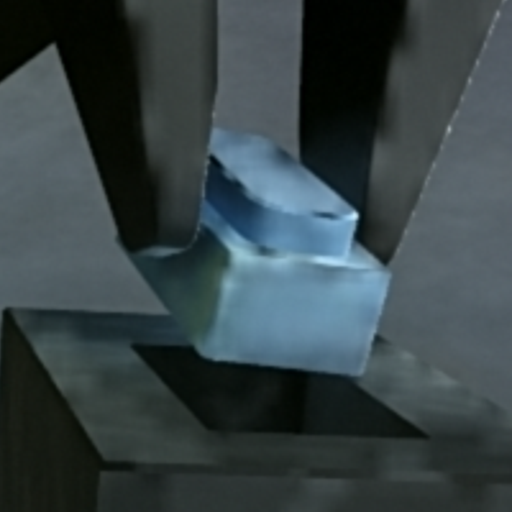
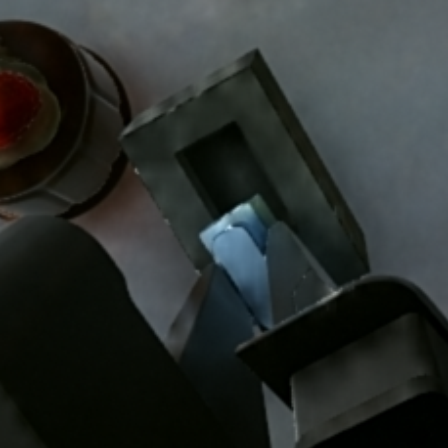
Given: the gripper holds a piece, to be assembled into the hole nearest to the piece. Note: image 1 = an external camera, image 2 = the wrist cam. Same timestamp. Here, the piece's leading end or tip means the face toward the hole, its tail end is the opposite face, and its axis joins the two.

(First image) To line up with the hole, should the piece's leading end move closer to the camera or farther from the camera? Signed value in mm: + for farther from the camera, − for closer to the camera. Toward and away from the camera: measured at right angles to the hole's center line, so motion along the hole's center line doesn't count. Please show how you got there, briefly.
The first image: leading end at [229, 303], hole at [264, 386]
The second image: leading end at [268, 261], hole at [237, 193]
Let g be the gap along the axis, d the offset away from the first image's camera, and s the offset to the right in the first image
s ≈ -4.0 mm
In the first image it looks 7.9 mm out along the axis: 0.98 g + 0.21 d = 7.9
In the second image it looks 14.8 mm out along the axis: 0.33 g + 0.83 d + 0.44 s = 14.8
Solving: g = 4.1 mm, d = 18.3 mm
Final answer: -18.3

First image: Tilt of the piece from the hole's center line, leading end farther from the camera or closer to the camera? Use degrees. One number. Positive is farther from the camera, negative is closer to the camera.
9

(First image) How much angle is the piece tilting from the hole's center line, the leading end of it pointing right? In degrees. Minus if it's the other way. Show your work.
Leading end at [229, 303]
10 mm back along its center line: [255, 207]
If it were straight, that would be at [239, 202]
The difference has a component of 16.4 px right
At about 10.36 px/mm, that's 16.4 / 10.36 = 1.6 mm
Its tail end leans asin(1.6 / 10) = 9° that way, so its leading end points left
Final answer: -9

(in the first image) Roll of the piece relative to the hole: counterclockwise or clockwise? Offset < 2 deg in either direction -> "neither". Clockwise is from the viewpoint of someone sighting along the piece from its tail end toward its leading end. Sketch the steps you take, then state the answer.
Across its leading end, its midline runs from [153, 293] to [304, 312]
Matched to the hole, that would run from [152, 290] to [306, 315]
So it's rolled about 6° counterclockwise
Final answer: counterclockwise
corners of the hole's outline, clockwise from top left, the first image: [127, 343], [308, 351], [434, 439], [208, 431]
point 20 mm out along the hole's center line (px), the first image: [287, 160]
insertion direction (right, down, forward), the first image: [-0.07, 0.98, 0.20]
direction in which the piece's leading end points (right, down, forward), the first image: [-0.20, 0.91, 0.37]
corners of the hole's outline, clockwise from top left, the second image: [173, 153], [235, 120], [300, 232], [238, 262]
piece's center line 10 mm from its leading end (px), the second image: [258, 272]
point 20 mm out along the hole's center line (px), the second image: [229, 220]
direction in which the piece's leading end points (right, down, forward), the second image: [0.35, -0.15, 0.92]
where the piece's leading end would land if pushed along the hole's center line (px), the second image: [268, 254]
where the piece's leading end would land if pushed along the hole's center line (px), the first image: [225, 344]

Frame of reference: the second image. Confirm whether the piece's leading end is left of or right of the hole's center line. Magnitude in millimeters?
right, 10.9 mm

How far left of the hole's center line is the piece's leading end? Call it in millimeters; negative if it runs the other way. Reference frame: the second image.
-10.9

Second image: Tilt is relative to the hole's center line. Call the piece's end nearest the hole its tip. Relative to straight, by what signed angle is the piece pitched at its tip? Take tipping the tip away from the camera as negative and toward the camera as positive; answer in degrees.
-4°

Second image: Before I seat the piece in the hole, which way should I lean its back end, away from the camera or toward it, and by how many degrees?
Away from the camera, by 4 degrees.
